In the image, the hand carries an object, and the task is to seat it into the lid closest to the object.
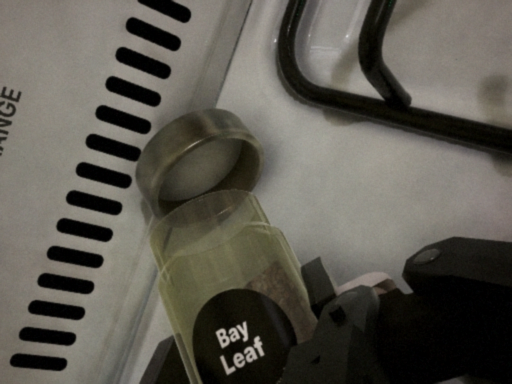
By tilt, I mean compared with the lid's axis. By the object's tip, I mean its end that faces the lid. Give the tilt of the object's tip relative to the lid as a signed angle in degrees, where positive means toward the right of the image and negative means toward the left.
+8°

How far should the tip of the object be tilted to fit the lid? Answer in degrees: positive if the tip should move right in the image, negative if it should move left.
-8°

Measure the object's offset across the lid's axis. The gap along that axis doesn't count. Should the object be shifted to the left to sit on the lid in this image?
No

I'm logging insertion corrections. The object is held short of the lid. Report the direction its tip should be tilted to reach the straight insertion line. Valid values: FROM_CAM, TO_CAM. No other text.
FROM_CAM

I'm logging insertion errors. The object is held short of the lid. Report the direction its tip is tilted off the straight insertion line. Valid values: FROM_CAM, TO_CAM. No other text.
TO_CAM
